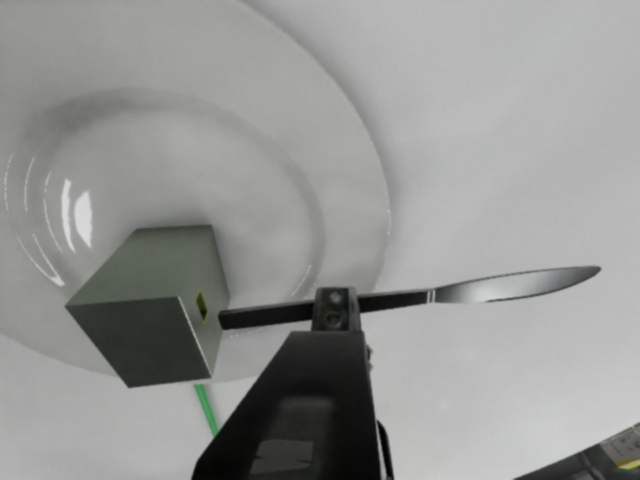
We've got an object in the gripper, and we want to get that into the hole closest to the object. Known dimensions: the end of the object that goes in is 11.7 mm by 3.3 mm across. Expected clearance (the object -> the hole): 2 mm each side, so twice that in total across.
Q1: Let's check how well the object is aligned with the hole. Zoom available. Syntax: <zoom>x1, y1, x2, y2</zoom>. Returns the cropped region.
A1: <zoom>180, 270, 300, 390</zoom>
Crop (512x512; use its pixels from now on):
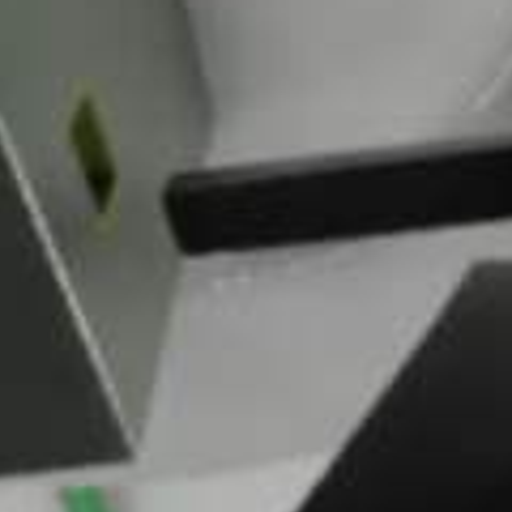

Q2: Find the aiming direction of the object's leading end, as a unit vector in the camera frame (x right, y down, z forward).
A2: [-0.99, 0.12, 0.00]

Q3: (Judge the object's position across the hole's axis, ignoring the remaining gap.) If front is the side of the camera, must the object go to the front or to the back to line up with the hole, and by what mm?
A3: To the front, 5.4 mm.

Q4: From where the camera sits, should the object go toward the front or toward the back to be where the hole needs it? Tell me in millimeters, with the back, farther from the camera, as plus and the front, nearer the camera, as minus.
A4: -5.4 mm

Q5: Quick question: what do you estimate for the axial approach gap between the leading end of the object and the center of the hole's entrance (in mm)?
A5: 7.9 mm

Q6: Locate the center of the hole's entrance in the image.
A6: (94, 155)

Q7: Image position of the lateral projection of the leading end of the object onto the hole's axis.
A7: (161, 149)

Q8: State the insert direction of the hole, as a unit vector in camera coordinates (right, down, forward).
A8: [-0.99, 0.06, -0.11]

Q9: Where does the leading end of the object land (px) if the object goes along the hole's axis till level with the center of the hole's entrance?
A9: (107, 223)

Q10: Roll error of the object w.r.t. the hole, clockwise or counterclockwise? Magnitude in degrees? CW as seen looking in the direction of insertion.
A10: clockwise, 10.1°

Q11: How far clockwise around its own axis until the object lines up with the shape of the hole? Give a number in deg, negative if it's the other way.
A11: -10.1

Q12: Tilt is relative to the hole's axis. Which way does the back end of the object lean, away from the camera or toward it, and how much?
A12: Toward the camera, 7.0 degrees.

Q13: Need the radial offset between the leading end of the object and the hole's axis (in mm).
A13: 9.8 mm
